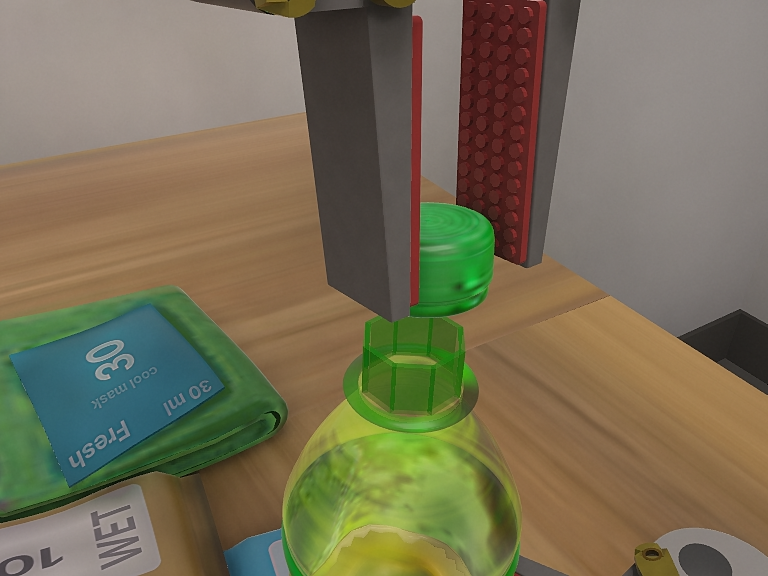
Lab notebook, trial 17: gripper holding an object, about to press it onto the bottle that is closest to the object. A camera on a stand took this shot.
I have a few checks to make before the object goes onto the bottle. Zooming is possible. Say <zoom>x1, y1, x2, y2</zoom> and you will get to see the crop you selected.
<zoom>300, 150, 570, 420</zoom>
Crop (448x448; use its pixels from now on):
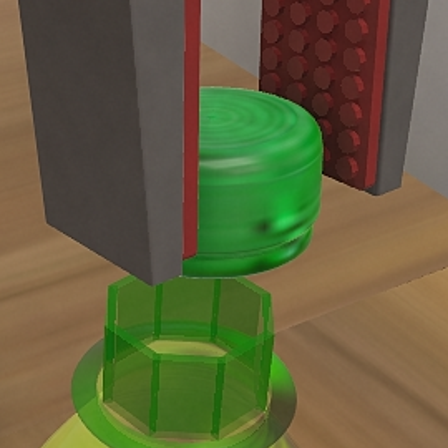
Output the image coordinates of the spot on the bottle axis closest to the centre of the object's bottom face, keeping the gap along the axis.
x=192, y=265
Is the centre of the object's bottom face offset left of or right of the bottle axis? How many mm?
right, 2.2 mm
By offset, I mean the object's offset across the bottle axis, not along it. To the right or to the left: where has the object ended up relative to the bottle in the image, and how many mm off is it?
To the right, 2.2 mm
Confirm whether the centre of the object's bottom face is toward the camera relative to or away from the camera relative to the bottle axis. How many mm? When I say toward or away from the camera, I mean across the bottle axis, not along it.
away, 8.5 mm
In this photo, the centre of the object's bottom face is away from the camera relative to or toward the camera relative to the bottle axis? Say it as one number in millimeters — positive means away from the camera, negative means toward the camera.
+8.5
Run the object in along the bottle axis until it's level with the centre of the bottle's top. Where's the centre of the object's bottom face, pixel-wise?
x=207, y=275
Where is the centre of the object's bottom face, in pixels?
x=211, y=232
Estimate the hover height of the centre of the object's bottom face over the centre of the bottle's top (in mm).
7.3 mm
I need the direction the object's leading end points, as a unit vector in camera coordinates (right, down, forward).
[0.02, 0.90, 0.43]
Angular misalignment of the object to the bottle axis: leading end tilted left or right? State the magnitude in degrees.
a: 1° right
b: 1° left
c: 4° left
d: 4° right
d
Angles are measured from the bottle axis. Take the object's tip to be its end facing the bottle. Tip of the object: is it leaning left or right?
Right.
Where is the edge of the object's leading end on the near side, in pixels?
x=207, y=280
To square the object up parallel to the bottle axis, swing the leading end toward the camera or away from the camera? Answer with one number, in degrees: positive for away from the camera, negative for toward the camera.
+7
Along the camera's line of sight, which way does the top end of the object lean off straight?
Away from the camera
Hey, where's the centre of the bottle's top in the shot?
x=189, y=309
